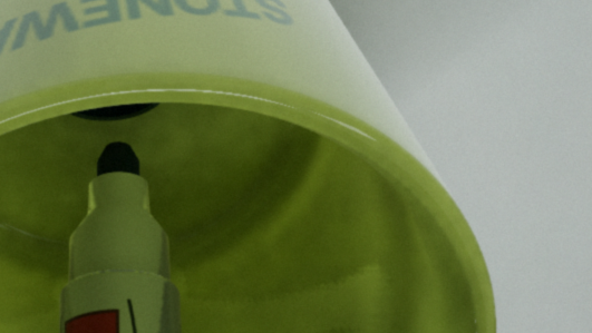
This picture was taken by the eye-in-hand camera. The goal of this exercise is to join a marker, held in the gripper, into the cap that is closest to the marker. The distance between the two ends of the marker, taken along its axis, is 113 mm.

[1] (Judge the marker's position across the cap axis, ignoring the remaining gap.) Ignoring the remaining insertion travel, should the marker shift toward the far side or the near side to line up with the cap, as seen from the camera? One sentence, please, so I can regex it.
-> It should shift toward the far side.
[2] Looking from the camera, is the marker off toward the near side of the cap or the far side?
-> Near side
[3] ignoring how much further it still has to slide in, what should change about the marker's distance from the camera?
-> make it farther
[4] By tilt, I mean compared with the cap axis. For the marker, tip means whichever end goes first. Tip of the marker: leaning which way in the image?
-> Right
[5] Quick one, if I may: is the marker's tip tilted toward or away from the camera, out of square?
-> Away
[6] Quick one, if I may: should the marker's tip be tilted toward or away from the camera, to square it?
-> Toward
